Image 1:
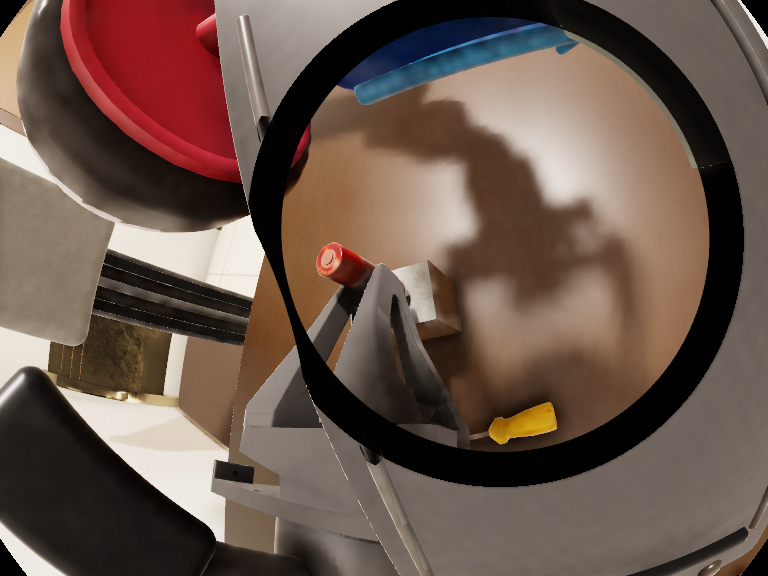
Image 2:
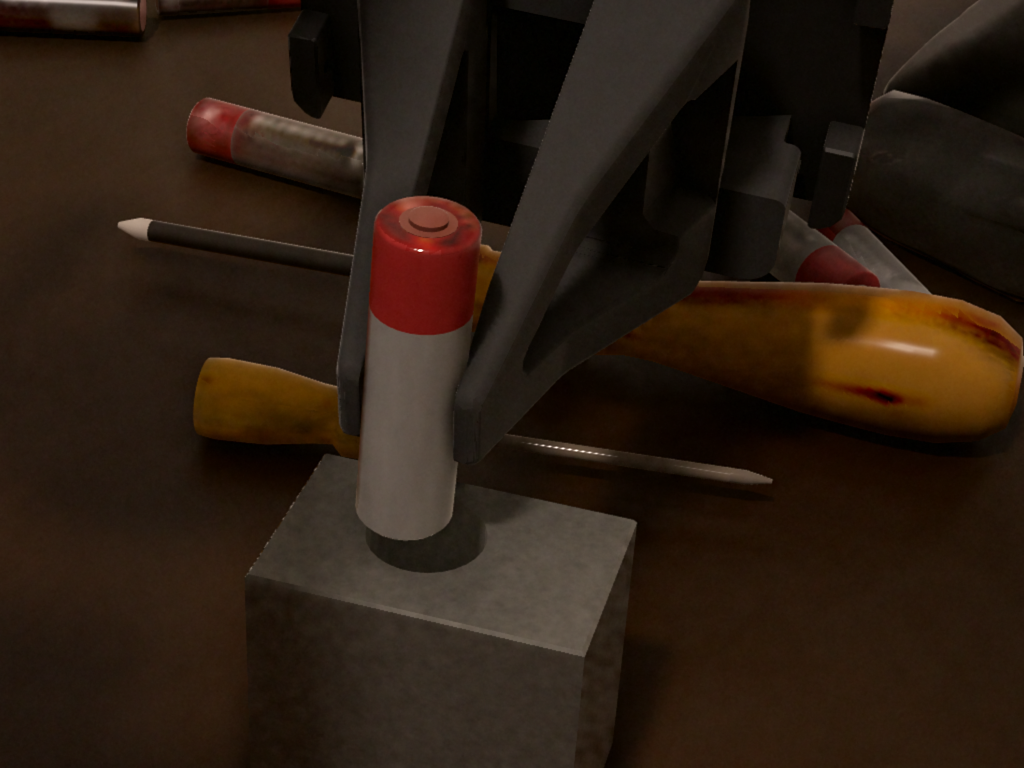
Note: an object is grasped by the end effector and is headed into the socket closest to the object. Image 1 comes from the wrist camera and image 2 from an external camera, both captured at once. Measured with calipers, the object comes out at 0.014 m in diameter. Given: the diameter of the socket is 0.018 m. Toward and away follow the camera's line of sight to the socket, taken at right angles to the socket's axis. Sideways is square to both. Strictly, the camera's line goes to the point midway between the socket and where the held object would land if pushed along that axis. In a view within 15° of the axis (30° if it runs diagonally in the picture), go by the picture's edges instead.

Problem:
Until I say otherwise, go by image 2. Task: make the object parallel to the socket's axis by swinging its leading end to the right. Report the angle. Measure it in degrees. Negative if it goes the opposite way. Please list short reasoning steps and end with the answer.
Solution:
Leading end at (403, 510)
50 mm back along its center line: (429, 216)
If it were straight, that would be at (412, 206)
The difference has a component of 17.3 px to the right
At about 7.69 px/mm, that's 17.3 / 7.69 = 2.2 mm
Its back end leans asin(2.2 / 50) = 3° that way, so its leading end points to the left
Answer: 3
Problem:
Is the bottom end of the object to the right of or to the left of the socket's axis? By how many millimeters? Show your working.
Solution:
Leading end at (403, 510), socket at (426, 534)
Gap along the axis ≈ 5.7 mm
Pushed straight in, it lands at (403, 541)
Its miss has a component of 22.9 px to the left
Scale that way ≈ 6.81 px/mm
Offset = 22.9 / 6.81 = 3.4 mm
Answer: left, 3.4 mm
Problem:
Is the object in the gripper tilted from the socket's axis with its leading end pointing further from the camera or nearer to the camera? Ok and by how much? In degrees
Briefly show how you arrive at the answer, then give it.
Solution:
Leading end at (403, 510)
50 mm back along its center line: (429, 216)
If it were straight, that would be at (412, 206)
The difference has a component of 8.8 px nearer to the camera
At about 3.69 px/mm, that's 8.8 / 3.69 = 2.4 mm
Its back end leans asin(2.4 / 50) = 3° that way, so its leading end points further from the camera
Answer: further, 3°
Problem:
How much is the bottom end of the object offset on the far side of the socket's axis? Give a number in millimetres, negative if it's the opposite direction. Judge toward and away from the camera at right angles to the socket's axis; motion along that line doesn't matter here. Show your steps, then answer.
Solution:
Image 2: leading end at (403, 510), socket at (426, 534)
Image 1: leading end at (393, 292), socket at (394, 301)
Let g be the gap along the axis, d the offset away from image 2's camera, and s the offset to the right in image 2
s ≈ -3.4 mm
In image 2 it looks 3.2 mm out along the axis: 0.79 g + 0.62 d = 3.2
In image 1 it looks 2.5 mm out along the axis: 0.51 g - 0.69 d + 0.51 s = 2.5
Solving: g = 5.6 mm, d = -2.0 mm
Answer: -2.0
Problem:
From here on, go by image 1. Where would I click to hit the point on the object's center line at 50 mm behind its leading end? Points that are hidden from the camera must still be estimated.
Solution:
(326, 258)
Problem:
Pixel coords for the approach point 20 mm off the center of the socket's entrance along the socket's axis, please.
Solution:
(375, 292)
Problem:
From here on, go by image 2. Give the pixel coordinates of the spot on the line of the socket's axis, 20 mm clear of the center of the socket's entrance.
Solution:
(430, 422)
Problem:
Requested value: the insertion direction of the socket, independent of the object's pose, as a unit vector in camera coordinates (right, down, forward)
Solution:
[-0.05, 0.83, 0.55]
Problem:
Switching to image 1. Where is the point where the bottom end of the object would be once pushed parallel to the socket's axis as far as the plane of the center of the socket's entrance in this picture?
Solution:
(398, 295)
